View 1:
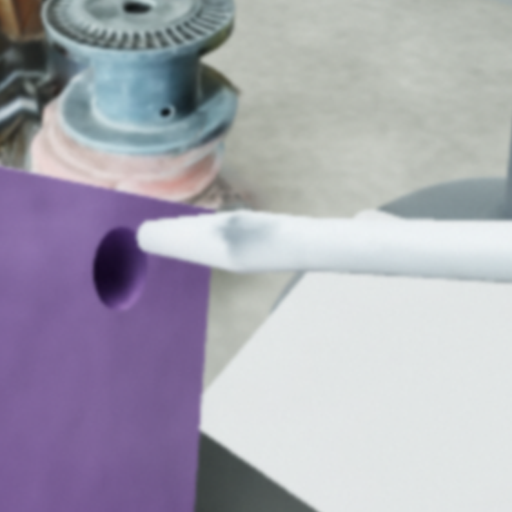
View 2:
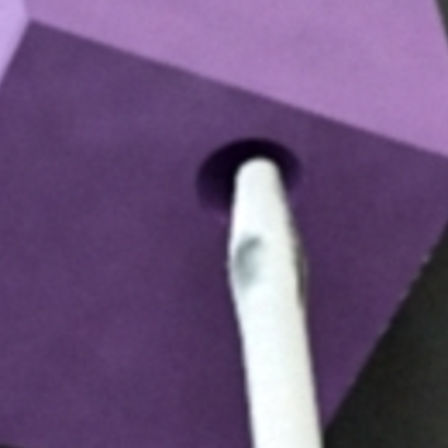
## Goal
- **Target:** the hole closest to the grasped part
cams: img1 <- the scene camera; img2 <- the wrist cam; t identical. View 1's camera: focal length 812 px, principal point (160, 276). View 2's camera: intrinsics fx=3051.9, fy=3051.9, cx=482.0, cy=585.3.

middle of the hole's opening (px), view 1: (121, 268)
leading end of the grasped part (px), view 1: (147, 236)
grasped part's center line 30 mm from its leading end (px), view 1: (451, 245)
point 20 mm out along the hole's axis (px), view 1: (297, 280)
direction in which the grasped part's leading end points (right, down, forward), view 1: [-0.76, -0.05, 0.65]
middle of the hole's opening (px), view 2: (250, 183)
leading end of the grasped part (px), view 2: (258, 177)
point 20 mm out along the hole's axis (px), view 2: (283, 343)
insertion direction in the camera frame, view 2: [-0.18, -0.68, 0.71]
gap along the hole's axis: 4.1 mm
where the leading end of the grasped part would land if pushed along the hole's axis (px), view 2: (252, 145)
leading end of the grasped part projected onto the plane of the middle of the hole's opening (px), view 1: (115, 235)
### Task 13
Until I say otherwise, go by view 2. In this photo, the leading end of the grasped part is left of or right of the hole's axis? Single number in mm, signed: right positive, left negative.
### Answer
0.8
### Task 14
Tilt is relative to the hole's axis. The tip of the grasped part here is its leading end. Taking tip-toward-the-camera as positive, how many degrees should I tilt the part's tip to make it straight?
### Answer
2 degrees
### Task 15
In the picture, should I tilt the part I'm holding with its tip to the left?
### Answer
Yes
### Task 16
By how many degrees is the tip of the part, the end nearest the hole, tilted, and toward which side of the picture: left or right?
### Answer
3° to the right
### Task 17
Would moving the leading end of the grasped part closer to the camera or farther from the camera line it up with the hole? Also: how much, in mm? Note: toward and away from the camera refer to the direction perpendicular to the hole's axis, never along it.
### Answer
farther, 3.5 mm
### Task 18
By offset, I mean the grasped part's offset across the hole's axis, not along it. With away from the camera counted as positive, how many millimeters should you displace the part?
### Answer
3.5 mm
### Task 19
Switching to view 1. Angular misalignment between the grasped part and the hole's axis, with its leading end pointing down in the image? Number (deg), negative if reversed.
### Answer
0
